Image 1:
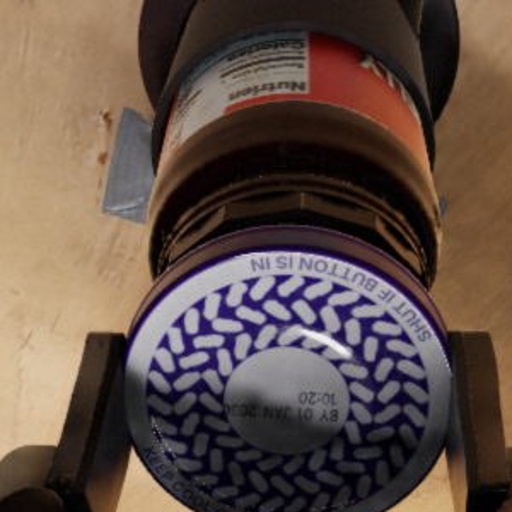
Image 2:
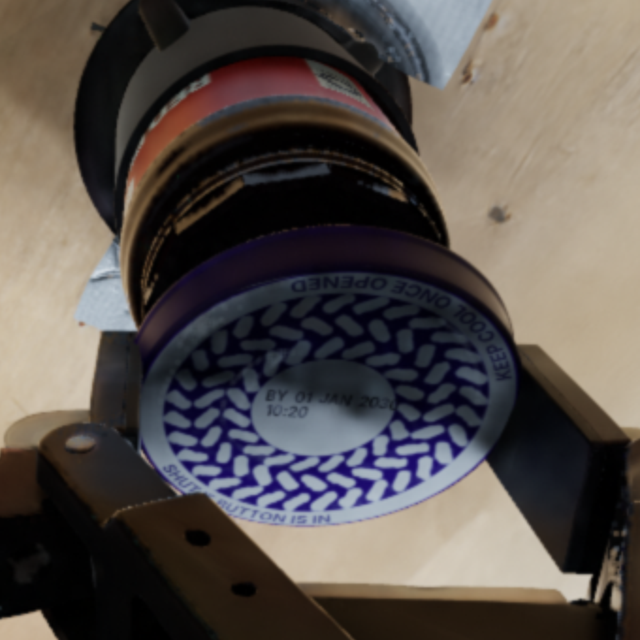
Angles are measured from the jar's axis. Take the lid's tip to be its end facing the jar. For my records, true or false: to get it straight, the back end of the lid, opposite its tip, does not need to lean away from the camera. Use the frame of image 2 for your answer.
True
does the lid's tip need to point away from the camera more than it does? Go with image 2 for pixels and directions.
yes
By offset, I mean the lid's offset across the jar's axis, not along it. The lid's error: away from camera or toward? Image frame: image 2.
Away from the camera.
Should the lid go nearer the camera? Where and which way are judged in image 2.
Yes
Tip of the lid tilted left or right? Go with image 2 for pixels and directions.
Right
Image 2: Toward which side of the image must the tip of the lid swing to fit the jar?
Left
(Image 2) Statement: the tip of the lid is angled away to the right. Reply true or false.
true
